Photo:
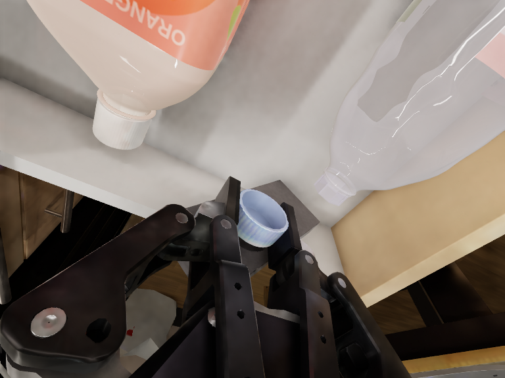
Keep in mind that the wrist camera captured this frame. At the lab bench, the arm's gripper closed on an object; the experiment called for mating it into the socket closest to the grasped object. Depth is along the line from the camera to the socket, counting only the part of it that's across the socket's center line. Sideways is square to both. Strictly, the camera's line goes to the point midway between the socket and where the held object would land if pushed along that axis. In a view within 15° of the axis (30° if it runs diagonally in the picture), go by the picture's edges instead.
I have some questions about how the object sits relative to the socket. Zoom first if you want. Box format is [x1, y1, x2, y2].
[150, 160, 300, 310]
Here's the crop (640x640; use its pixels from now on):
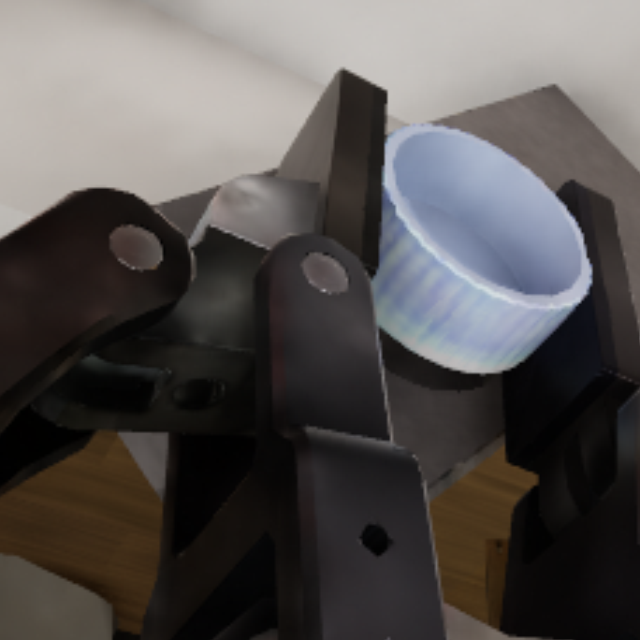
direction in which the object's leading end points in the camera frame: [-0.51, 0.72, 0.47]
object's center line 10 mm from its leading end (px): (472, 230)
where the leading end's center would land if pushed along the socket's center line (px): (380, 344)
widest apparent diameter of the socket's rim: 220 px
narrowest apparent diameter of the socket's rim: 146 px
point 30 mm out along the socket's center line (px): (522, 168)
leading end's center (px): (433, 279)
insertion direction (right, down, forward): [-0.49, 0.68, 0.55]
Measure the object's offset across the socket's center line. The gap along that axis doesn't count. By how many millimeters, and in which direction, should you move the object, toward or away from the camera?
14 mm away from the camera
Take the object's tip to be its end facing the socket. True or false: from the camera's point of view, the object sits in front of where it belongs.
True
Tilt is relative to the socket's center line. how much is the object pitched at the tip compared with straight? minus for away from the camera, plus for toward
+6°
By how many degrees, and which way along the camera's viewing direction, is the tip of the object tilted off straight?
6° toward the camera
